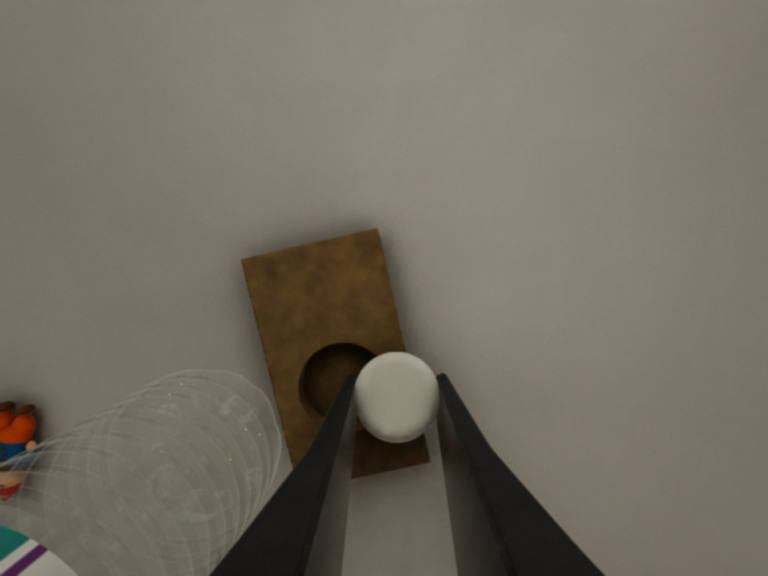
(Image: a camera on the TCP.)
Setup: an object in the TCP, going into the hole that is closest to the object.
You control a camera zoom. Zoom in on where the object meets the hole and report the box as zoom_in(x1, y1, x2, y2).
zoom_in(230, 250, 520, 540)
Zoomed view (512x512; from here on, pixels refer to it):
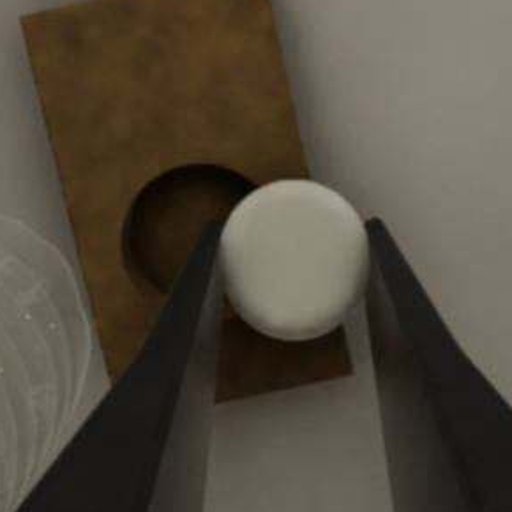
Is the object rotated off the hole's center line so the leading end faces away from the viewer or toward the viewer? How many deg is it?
away, 26.6°
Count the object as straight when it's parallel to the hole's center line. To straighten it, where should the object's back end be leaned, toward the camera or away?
It should be leaned away from the camera.
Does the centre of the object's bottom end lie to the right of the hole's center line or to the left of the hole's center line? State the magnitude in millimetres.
right, 19 mm
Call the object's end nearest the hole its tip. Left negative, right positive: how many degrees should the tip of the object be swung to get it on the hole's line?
-4.1°
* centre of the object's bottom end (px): (293, 261)
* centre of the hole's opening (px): (201, 243)
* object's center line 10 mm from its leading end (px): (294, 254)
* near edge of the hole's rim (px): (213, 164)
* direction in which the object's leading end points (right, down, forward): [0.01, 0.40, 0.92]
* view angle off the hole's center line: 20.3°
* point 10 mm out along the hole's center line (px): (194, 261)
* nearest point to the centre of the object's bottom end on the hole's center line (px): (195, 258)
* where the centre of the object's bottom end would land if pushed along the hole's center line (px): (292, 245)
